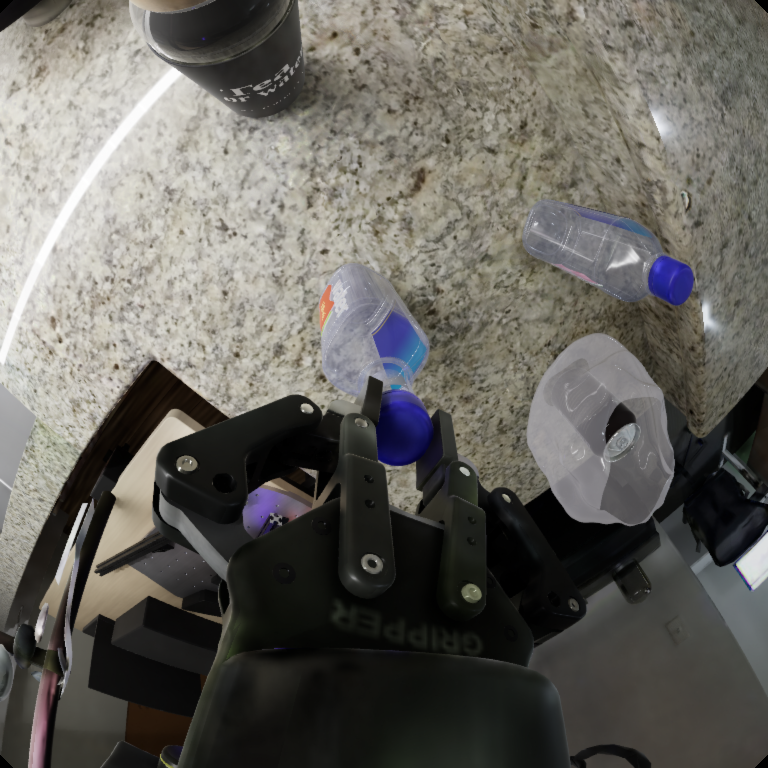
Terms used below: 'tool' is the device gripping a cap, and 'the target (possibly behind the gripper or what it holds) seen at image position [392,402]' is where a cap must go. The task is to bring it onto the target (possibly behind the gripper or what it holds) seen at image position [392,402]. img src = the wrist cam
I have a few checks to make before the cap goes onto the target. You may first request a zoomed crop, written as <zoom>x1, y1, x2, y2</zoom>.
<zoom>310, 350, 450, 490</zoom>
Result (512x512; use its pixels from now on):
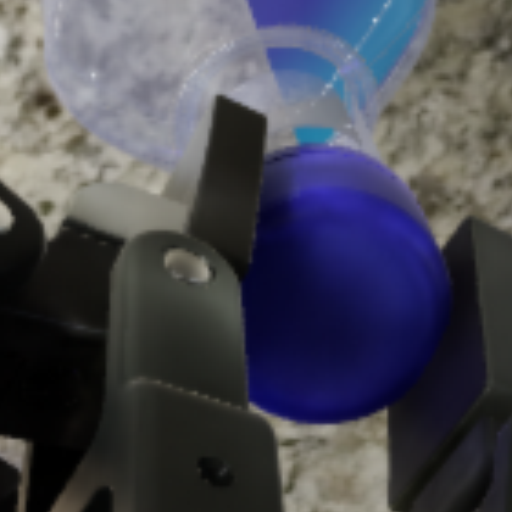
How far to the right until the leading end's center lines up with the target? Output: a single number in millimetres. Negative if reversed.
+1.2
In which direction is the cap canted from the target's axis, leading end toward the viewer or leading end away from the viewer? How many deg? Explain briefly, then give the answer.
If it were straight, the cap would be seen about 39° from end-on
It's seen about 20° from end-on
Its back end leans 39 - 20 = 19° toward the viewer, so its leading end points away from the viewer
=> 19° away
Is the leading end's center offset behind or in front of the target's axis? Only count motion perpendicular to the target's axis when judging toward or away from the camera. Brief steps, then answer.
Leading end at (313, 256), target at (300, 190)
Gap along the axis ≈ 19.9 mm
Pushed straight on, it lands at (285, 172)
Its miss has a component of 21.2 px toward the viewer
Scale that way ≈ 5.63 px/mm
Offset = 21.2 / 5.63 = 3.8 mm
=> In front
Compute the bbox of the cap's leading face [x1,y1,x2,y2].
[195, 142, 429, 363]
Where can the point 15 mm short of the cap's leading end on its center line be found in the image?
(323, 297)
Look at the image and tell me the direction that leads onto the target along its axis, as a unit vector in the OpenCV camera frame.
[-0.17, -0.52, 0.84]
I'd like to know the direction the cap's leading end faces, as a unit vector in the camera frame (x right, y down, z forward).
[-0.06, -0.24, 0.97]
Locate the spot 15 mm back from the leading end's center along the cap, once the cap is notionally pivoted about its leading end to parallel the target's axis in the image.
(336, 330)
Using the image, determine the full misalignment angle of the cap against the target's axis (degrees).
19
